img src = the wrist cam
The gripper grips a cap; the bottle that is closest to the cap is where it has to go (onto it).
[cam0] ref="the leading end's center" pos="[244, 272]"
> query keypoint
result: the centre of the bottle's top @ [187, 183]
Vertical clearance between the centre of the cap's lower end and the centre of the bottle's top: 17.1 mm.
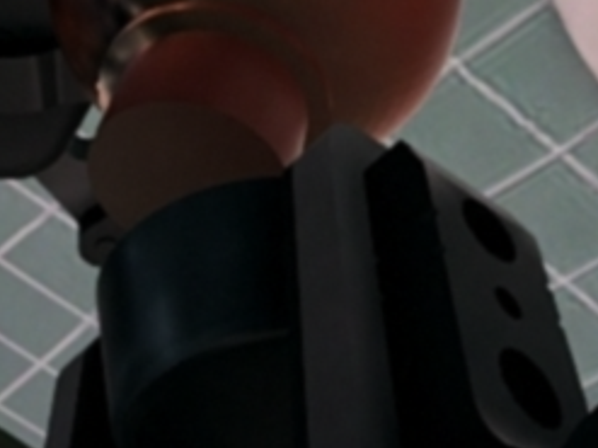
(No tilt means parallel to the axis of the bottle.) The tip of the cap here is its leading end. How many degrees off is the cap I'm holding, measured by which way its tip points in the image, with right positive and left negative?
-22°
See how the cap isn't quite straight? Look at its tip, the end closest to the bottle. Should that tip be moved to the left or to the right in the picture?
Right
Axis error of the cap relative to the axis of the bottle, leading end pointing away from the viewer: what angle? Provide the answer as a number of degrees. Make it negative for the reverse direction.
-3
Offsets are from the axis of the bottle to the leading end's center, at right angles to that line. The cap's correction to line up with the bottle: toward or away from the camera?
Away
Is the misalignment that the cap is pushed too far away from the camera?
No
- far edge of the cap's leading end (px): [213, 357]
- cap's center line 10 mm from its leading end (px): [262, 357]
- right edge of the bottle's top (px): [288, 213]
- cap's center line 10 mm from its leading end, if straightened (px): [224, 350]
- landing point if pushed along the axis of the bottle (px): [272, 162]
